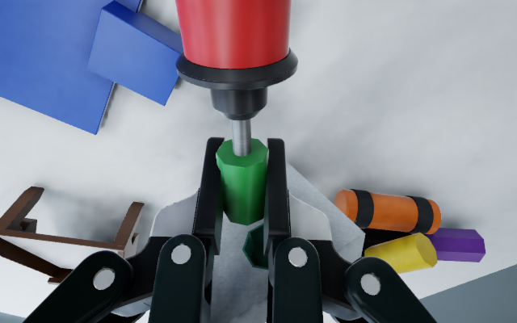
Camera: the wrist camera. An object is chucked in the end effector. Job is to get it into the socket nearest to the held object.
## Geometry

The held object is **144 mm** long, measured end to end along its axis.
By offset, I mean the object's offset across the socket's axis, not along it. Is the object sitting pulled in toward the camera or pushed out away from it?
Pushed out away from the camera, 7.0 mm.
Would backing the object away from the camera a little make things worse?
Yes
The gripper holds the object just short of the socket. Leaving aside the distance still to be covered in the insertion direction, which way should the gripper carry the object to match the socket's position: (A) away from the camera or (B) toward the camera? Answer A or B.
B
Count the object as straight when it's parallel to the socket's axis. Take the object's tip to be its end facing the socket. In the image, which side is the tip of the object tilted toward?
Left
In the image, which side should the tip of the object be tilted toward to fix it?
Right
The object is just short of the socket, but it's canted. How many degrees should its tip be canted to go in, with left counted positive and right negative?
-8°
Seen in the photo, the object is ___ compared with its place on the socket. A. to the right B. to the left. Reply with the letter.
B
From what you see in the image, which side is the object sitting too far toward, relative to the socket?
The left
